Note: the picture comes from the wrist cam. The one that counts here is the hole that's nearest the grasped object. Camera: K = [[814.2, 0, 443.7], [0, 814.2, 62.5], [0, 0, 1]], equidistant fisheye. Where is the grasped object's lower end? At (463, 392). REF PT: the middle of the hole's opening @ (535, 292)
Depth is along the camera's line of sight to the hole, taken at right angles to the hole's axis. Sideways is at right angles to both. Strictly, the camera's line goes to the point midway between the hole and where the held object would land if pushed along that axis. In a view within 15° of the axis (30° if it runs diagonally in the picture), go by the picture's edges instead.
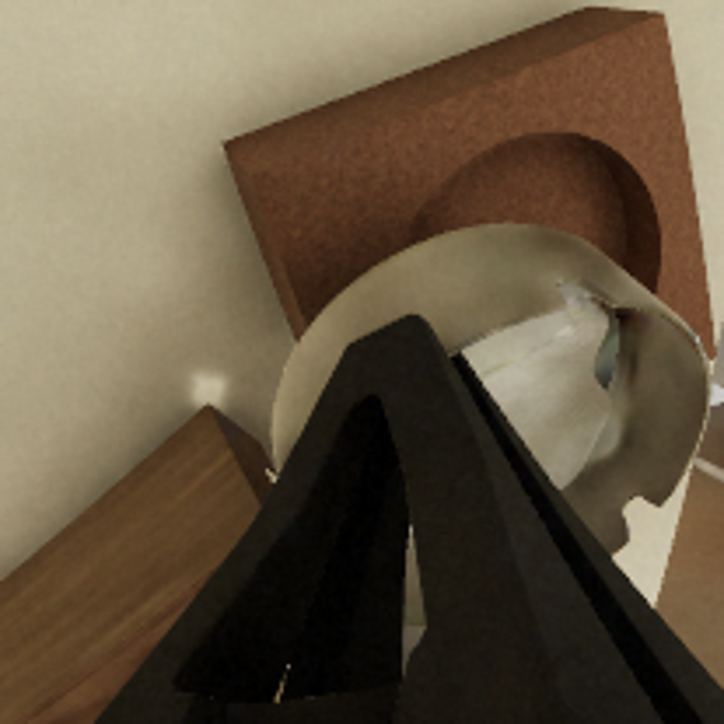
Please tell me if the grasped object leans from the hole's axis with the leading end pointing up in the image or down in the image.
up
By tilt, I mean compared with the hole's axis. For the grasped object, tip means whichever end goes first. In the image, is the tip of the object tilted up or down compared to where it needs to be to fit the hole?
up
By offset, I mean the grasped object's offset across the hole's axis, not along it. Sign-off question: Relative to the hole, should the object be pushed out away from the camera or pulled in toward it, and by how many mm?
Out away from the camera, 21 mm
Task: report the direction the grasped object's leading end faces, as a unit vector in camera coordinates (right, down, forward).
[-0.39, -0.27, 0.88]
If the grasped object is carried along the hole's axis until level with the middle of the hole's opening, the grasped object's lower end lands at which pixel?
(409, 339)
